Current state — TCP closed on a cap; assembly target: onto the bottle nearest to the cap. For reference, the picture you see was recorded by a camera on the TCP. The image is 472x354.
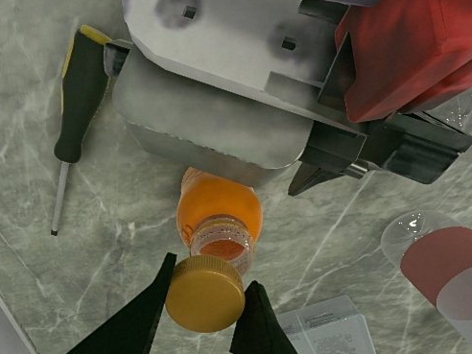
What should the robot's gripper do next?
Tilt the cap's rear end 6.7° further from the camera, pivoting on its leading end. Shift the cap 11 mm to the right and 2 mm nearer to the camera. Then slide it straight on.
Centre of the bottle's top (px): (222, 262)
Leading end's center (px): (204, 287)
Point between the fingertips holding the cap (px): (204, 286)
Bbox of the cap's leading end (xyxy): [166, 254, 242, 316]
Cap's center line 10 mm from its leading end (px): (204, 300)
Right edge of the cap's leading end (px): (242, 286)
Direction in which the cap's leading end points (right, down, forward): [0.07, -0.40, 0.91]
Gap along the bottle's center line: 18 mm
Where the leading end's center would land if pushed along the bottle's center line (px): (204, 265)
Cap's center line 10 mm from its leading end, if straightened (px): (204, 301)
